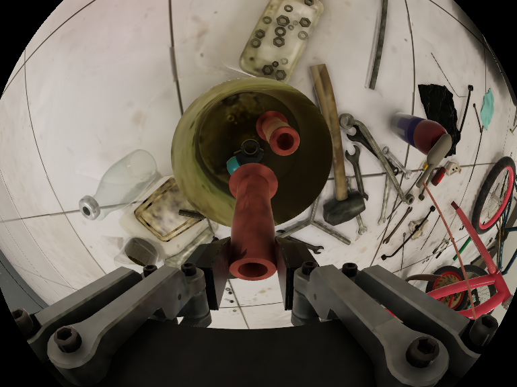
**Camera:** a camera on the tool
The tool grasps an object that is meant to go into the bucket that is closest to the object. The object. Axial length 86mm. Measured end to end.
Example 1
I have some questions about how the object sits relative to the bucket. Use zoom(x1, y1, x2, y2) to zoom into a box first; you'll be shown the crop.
zoom(110, 0, 390, 280)
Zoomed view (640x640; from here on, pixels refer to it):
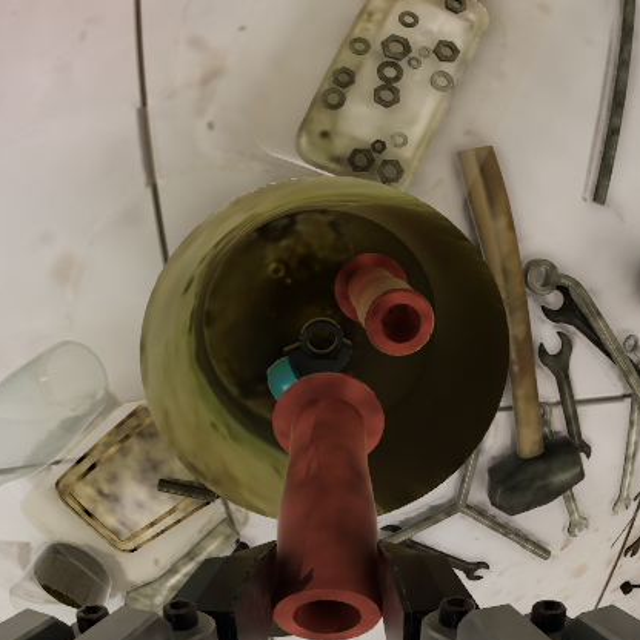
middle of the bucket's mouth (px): [327, 374]
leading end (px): [328, 419]
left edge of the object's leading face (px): [274, 424]
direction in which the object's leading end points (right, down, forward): [-0.02, -0.60, 0.80]
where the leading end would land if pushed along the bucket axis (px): [325, 398]
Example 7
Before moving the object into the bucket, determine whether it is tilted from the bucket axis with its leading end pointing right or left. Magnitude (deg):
right, 4°
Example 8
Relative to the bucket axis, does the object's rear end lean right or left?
left
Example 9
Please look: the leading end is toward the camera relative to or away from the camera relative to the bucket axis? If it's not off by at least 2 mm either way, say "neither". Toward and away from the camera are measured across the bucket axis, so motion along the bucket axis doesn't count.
away
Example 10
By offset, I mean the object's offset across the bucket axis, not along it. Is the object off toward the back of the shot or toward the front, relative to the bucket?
Toward the back
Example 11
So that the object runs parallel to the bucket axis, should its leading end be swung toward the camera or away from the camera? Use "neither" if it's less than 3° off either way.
away
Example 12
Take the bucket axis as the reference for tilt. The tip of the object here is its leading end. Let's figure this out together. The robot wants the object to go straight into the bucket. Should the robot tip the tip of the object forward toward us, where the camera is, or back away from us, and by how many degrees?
Back away from us, 6 degrees.
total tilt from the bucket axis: 8°
